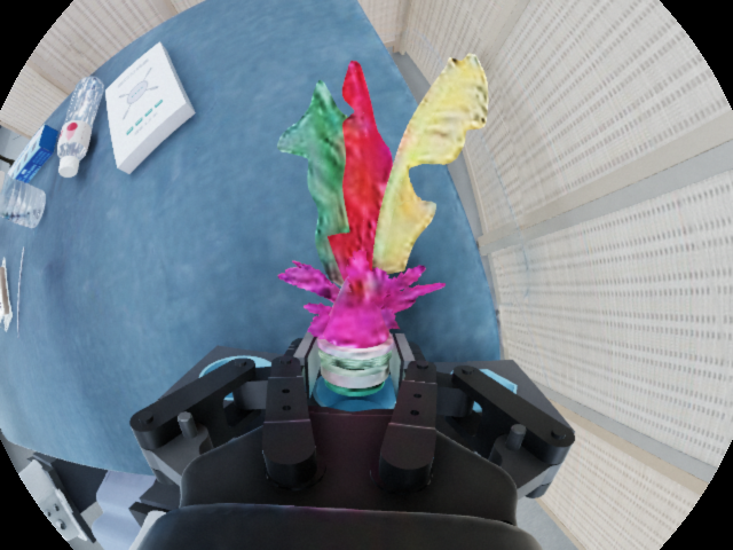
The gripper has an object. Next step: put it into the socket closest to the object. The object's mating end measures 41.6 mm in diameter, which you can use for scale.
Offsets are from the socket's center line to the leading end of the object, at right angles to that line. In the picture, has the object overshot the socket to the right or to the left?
It has overshot to the left.
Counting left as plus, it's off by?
2 mm
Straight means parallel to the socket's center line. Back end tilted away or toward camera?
away
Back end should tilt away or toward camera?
toward
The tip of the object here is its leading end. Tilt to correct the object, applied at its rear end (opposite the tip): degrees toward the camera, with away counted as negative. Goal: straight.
4°
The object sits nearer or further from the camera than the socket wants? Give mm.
Further, 4 mm.
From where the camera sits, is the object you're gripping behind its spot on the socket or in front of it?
Behind
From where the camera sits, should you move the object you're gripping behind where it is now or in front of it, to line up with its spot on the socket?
In front
